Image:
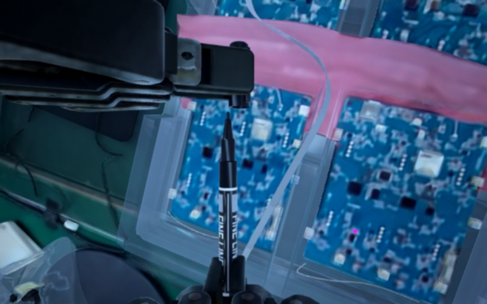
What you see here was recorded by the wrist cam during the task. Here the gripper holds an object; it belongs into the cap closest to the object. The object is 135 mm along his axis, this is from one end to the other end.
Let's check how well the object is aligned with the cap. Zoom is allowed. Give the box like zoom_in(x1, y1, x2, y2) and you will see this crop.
zoom_in(170, 80, 270, 180)
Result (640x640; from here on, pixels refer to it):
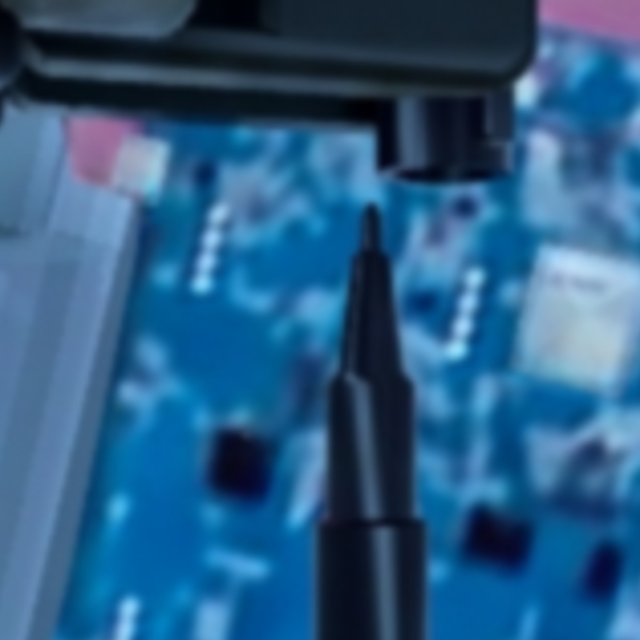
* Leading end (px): (371, 202)
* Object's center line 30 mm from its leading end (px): (370, 564)
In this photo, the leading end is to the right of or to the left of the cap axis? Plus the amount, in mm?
Left, 5.8 mm
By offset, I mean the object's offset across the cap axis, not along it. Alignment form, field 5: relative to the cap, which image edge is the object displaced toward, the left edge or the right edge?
Left edge
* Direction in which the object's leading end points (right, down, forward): [0.00, -1.00, -0.04]
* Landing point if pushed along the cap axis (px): (371, 181)
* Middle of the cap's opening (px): (443, 173)
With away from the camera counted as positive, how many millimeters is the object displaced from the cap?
4.7 mm
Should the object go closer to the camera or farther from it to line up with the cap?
Closer
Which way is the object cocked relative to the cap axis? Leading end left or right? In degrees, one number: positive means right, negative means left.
0
